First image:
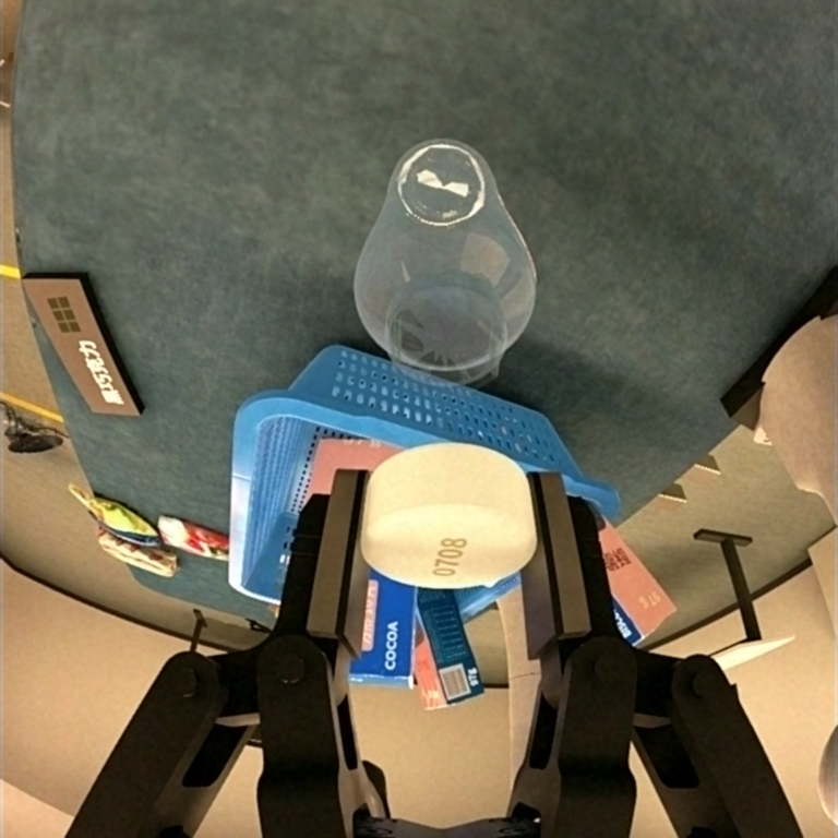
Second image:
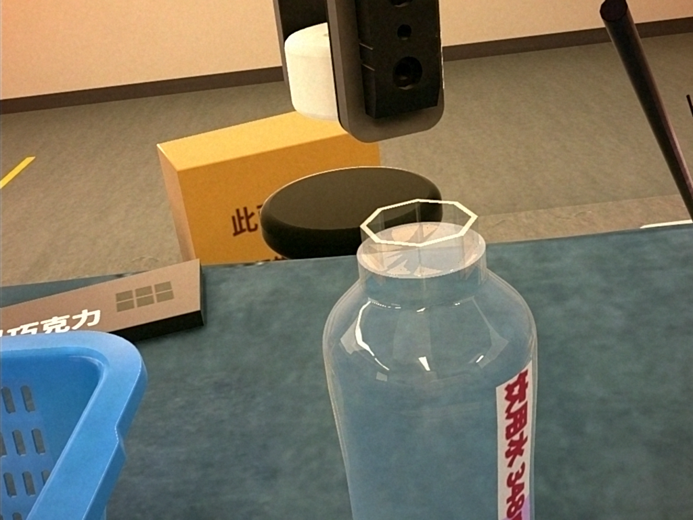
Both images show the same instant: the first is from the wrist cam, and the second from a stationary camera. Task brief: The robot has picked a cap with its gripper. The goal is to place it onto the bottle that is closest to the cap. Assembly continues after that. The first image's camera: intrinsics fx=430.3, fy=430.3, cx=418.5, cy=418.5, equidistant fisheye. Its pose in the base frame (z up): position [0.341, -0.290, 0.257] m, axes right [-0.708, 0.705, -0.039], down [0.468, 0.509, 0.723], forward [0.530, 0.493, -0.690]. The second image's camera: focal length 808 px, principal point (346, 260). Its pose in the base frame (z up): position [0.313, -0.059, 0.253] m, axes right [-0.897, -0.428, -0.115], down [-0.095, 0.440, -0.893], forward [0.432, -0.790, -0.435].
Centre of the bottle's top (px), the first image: (446, 358)
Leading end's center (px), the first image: (447, 491)
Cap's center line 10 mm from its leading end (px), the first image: (448, 531)
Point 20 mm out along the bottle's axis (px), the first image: (446, 412)
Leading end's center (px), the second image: (368, 100)
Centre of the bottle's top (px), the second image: (418, 221)
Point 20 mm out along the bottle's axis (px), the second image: (412, 148)
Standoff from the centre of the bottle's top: 34 mm
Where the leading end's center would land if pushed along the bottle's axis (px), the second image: (382, 231)
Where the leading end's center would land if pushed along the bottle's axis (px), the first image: (447, 387)

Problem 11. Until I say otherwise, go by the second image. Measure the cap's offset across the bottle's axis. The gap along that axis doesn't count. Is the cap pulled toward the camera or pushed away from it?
pulled

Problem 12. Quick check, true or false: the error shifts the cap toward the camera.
True

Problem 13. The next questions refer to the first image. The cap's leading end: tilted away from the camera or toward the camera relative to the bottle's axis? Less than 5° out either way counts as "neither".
neither
